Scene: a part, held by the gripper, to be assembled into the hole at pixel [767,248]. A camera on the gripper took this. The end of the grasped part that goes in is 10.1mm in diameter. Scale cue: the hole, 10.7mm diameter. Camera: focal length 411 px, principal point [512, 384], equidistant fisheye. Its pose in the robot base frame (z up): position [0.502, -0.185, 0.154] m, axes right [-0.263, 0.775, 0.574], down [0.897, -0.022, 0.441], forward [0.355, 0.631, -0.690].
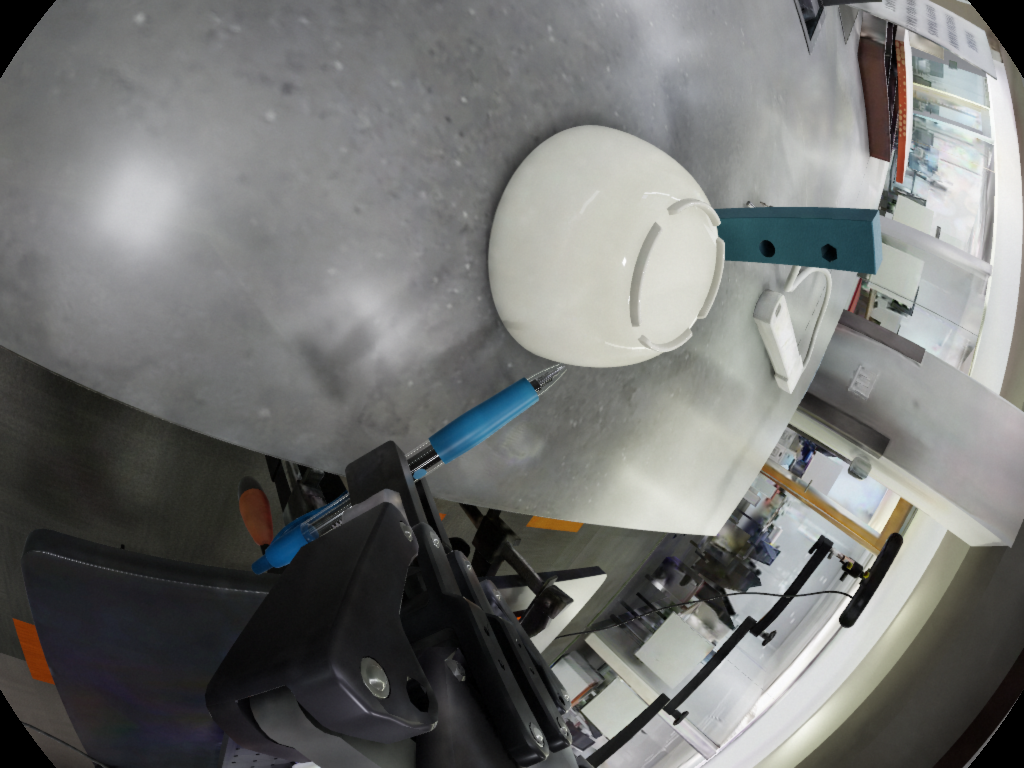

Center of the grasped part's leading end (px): [563, 366]
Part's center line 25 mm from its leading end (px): [506, 405]
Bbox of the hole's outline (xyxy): [759, 240, 775, 257]
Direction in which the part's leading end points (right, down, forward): [0.83, -0.54, 0.15]
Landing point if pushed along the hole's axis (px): [754, 227]
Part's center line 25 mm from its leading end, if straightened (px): [509, 405]

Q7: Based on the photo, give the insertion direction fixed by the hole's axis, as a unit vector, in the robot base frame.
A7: [-0.58, 0.81, 0.00]

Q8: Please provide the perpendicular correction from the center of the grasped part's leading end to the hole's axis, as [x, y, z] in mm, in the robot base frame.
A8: [8.9, 6.4, 8.9]

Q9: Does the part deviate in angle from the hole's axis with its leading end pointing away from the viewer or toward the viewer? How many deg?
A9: 9° toward

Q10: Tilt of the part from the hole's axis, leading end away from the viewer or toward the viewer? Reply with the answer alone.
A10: Toward

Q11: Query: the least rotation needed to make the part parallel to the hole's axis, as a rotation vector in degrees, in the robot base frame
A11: [-6, -4, -5]
